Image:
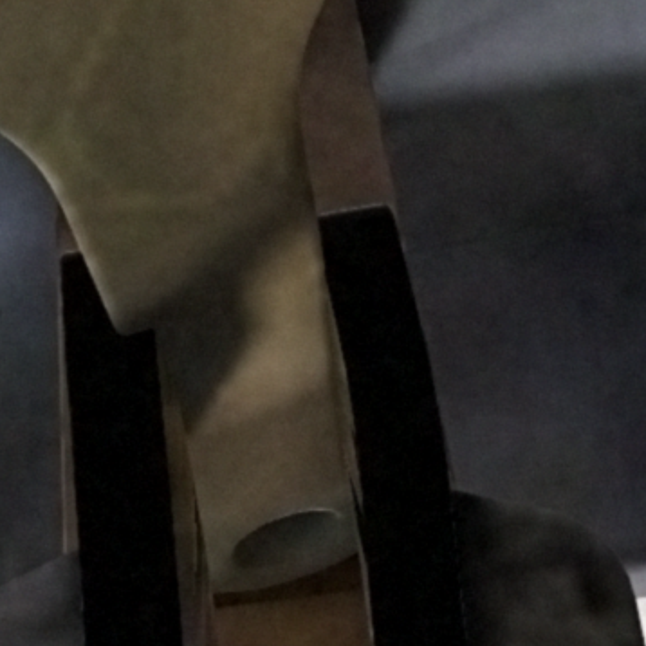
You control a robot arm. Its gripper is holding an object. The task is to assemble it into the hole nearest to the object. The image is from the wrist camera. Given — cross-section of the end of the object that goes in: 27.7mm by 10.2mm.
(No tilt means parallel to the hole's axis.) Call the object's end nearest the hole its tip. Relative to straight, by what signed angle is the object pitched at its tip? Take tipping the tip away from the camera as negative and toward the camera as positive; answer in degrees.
-6°
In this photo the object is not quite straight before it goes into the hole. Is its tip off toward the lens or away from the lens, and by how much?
Away from the lens, 6°
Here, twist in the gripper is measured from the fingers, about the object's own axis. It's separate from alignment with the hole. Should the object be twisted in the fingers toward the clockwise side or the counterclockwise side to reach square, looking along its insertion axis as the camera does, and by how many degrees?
the clockwise side, 10 degrees
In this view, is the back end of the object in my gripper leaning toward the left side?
Yes
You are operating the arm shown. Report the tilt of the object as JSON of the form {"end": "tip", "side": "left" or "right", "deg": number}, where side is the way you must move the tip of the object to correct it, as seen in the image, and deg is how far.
{"end": "tip", "side": "left", "deg": 3}
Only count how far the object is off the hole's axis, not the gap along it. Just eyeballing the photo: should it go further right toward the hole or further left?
It should go further left.
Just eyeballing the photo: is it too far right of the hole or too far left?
It's too far right.
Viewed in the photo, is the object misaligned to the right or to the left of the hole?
Right
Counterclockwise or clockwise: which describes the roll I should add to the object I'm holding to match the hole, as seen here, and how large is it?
Clockwise, 10°.
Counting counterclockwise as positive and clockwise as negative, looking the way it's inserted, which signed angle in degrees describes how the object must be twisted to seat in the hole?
-10°
